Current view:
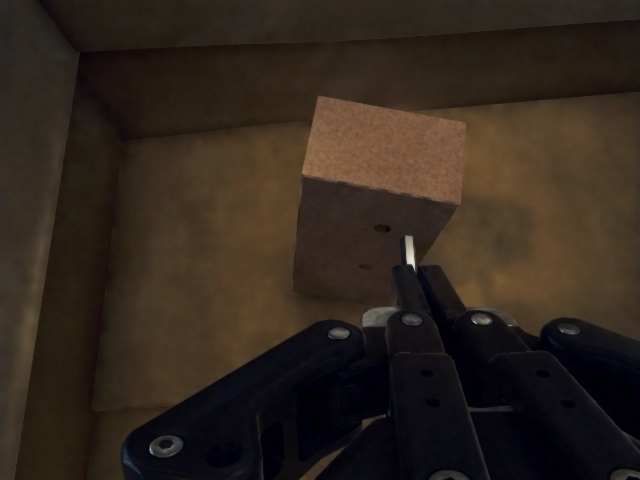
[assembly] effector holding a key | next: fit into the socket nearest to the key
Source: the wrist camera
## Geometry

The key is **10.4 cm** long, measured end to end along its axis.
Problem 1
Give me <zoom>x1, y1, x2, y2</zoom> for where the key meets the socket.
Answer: <zoom>340, 180, 460, 300</zoom>
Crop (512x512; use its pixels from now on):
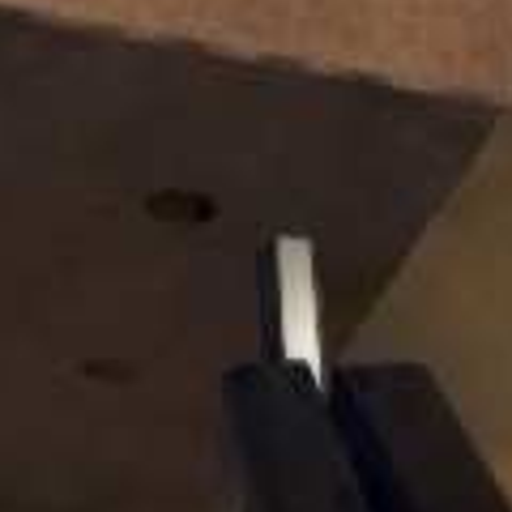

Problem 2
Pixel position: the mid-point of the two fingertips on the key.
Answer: (313, 484)

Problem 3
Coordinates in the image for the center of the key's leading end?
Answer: (287, 251)

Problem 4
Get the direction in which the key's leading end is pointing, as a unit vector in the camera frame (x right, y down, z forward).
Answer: [0.04, -0.80, 0.60]

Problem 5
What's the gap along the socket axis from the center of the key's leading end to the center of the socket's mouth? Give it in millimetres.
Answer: 4.4 mm

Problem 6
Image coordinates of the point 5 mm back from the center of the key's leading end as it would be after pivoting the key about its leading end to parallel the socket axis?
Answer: (281, 305)

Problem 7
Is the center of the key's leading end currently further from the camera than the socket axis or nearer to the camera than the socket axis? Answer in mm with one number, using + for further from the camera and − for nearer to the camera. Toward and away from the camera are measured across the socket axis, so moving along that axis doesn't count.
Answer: -2.8

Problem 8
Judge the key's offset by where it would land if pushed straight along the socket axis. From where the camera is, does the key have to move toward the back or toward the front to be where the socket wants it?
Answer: back

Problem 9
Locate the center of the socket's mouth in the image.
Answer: (180, 207)

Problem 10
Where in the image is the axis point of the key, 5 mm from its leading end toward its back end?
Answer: (290, 299)

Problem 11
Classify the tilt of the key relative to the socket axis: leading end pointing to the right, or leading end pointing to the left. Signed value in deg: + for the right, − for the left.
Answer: -8

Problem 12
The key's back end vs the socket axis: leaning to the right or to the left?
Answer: right

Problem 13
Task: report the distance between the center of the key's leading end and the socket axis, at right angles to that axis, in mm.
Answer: 9.9 mm
